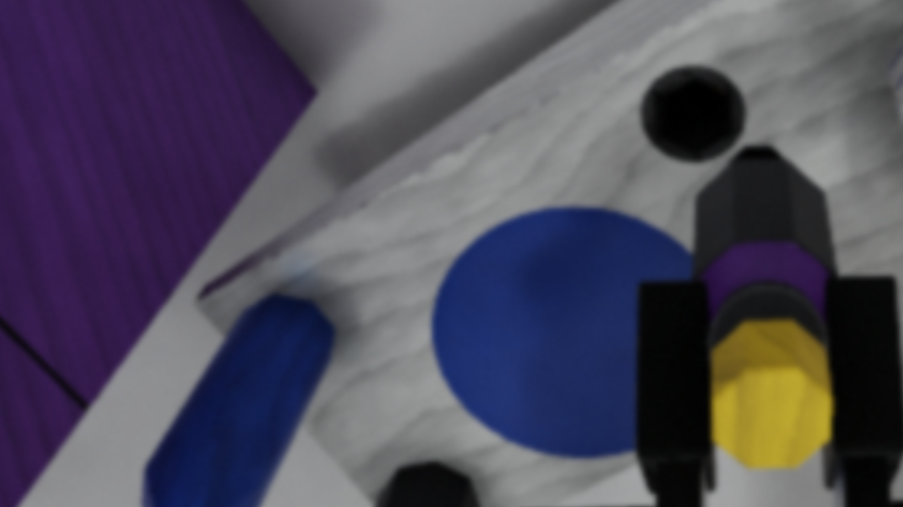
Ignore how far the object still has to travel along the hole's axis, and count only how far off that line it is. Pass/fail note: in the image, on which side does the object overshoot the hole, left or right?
Right
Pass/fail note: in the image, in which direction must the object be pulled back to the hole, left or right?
Left
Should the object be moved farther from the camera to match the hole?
Yes
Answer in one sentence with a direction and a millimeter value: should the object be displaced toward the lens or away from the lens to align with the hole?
It should be displaced 2.0 mm away from the lens.
